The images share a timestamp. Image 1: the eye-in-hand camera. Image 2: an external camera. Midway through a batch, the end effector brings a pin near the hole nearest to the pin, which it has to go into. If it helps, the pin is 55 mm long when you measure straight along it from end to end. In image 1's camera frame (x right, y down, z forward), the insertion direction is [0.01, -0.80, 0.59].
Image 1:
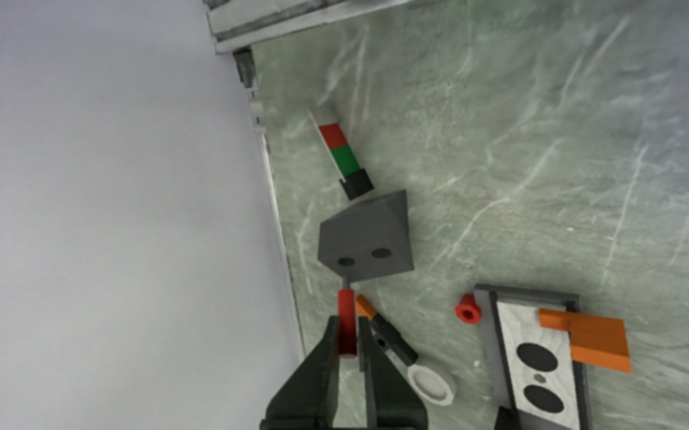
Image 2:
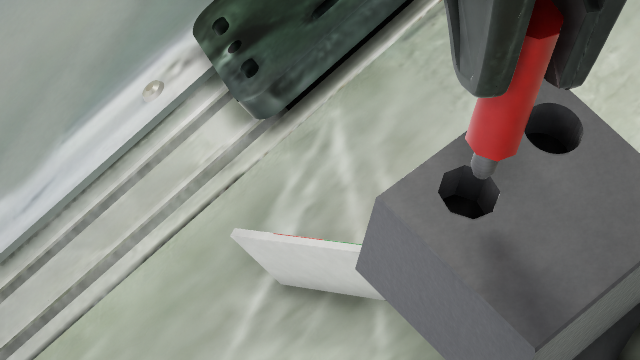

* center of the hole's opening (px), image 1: (346, 262)
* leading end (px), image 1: (346, 275)
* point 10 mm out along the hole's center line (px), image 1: (346, 274)
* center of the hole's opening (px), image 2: (469, 192)
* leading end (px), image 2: (480, 173)
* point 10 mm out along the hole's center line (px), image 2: (477, 169)
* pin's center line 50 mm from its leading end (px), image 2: (529, 31)
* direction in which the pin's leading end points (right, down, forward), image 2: [-0.13, 0.59, 0.80]
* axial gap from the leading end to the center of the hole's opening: 10.4 mm
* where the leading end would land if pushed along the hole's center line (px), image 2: (471, 197)
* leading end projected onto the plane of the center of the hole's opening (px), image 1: (346, 262)
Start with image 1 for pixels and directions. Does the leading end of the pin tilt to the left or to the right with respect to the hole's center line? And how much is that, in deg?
left, 1 degree
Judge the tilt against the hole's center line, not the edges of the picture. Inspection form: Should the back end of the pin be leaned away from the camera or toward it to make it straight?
The back end should be leaned 4° away from the camera.
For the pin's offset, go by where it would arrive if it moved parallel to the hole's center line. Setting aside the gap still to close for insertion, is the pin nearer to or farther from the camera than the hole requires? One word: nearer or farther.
farther
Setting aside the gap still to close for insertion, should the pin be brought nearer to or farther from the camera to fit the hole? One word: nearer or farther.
nearer
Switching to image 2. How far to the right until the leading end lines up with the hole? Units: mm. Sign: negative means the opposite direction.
-1.0
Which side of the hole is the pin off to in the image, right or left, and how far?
Right, 1.0 mm
